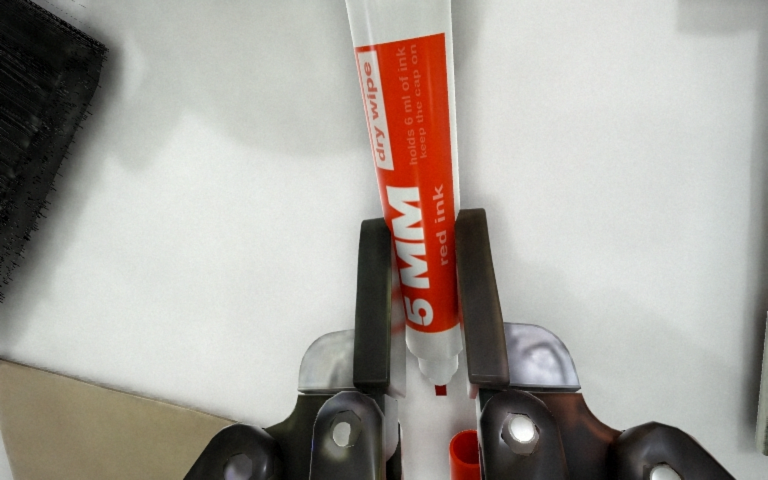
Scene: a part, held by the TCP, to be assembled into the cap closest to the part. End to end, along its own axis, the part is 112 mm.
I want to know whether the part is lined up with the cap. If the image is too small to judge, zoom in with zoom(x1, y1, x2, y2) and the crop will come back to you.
zoom(350, 190, 640, 480)
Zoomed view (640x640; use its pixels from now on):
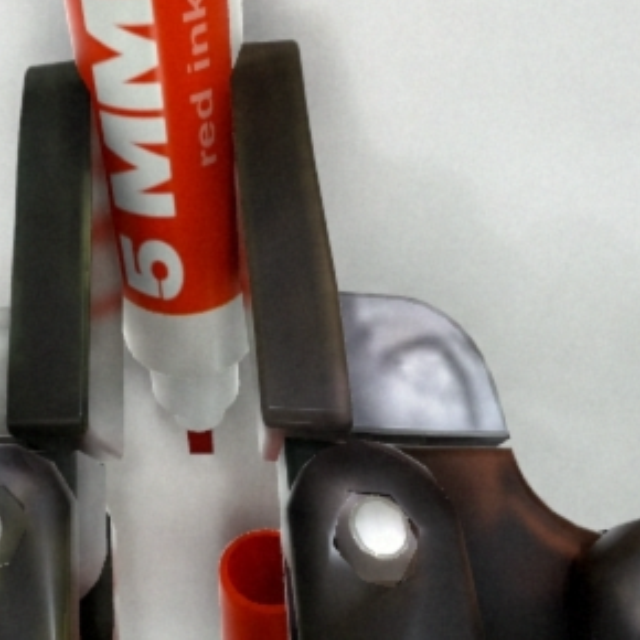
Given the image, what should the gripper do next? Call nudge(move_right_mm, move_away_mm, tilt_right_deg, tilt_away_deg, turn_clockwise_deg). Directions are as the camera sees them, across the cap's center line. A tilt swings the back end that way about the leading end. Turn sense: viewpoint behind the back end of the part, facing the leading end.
nudge(6.9, 2.3, -2, 10, 0)
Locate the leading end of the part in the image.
(201, 444)
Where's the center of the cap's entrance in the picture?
(268, 568)
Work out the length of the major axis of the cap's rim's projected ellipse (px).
83 px
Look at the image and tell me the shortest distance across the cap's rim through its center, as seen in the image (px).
69 px
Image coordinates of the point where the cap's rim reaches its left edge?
(227, 571)
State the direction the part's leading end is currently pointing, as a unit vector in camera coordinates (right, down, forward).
[0.15, 0.86, 0.48]
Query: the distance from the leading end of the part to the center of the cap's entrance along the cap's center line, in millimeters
25.8 mm
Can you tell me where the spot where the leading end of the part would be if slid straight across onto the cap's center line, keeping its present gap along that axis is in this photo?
(250, 428)
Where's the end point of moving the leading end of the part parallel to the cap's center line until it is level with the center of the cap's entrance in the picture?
(223, 585)
